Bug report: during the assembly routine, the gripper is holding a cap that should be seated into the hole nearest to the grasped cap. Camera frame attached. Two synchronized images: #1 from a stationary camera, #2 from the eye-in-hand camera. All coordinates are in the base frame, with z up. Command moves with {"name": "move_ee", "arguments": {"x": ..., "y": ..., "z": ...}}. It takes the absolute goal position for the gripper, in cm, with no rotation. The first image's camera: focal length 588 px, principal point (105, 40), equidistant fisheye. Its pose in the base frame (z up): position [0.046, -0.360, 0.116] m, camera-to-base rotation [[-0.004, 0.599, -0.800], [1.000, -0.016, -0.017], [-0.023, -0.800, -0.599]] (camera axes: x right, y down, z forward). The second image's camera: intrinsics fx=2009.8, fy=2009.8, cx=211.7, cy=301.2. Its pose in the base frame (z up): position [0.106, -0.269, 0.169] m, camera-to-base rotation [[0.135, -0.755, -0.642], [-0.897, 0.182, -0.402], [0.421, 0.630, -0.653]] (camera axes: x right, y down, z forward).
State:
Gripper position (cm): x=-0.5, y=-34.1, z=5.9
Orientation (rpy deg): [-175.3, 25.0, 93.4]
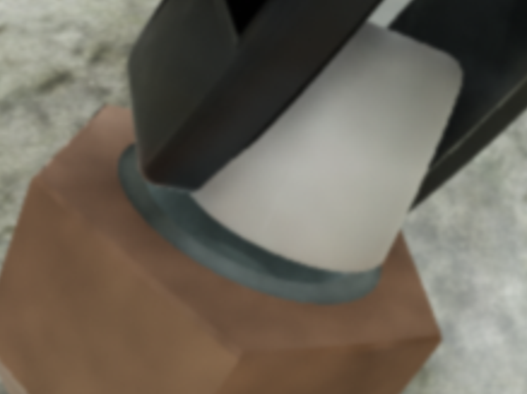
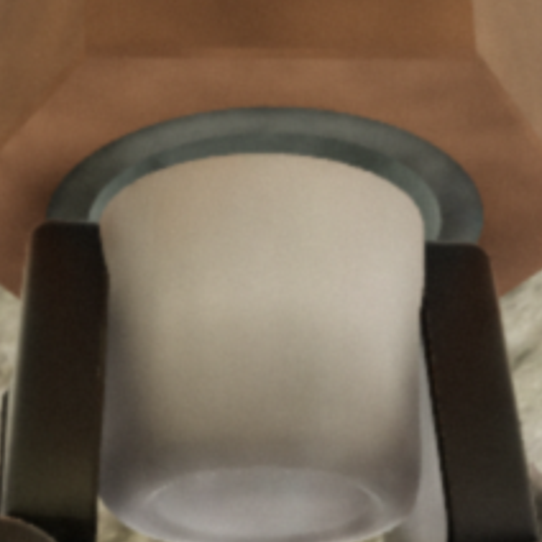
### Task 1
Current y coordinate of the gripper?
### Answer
-34.1 cm
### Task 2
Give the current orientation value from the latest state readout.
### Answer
[-175.3, 25.0, 93.4]
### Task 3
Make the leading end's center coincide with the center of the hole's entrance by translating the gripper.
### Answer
{"name": "move_ee", "arguments": {"x": -0.9, "y": -34.4, "z": 5.5}}
